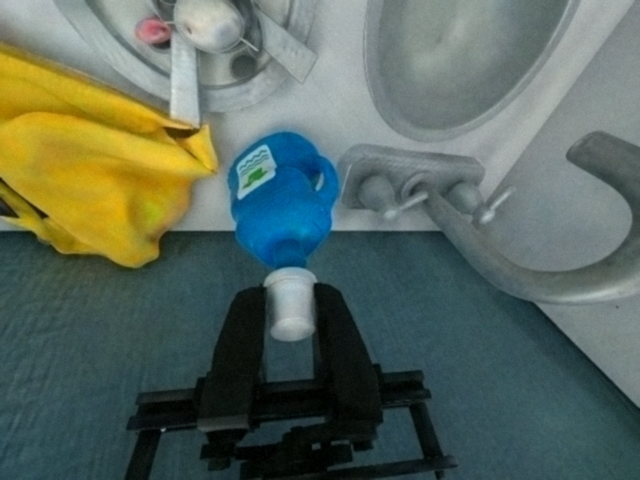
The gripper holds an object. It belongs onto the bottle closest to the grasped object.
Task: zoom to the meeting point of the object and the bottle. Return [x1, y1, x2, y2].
[220, 220, 360, 360]
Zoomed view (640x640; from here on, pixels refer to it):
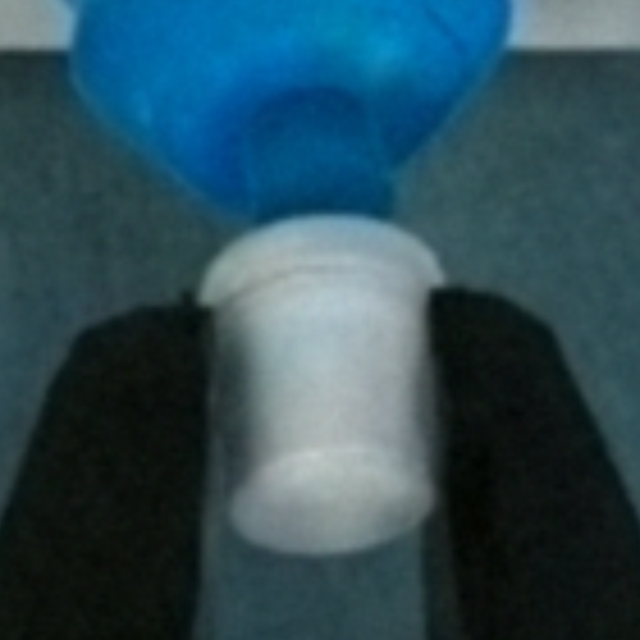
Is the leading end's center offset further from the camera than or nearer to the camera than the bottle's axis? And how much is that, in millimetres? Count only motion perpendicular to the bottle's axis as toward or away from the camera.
further, 2.3 mm
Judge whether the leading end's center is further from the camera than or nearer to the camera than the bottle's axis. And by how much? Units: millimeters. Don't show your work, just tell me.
further, 2.3 mm
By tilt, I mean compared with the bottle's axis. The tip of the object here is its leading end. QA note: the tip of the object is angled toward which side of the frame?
Right
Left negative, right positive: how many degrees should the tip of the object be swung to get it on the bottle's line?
-6.2°
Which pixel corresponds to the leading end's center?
(323, 289)
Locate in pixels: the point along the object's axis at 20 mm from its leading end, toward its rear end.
(331, 467)
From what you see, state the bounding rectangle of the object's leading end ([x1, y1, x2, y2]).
[200, 211, 441, 358]
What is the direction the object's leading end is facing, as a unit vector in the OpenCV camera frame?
[-0.12, -0.68, 0.72]
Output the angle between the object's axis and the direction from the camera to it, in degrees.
53.1°
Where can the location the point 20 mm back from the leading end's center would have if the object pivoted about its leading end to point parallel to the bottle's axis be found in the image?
(355, 462)
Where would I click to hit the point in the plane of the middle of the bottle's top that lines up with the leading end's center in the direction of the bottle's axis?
(312, 230)
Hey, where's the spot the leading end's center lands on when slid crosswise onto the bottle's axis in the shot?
(337, 272)
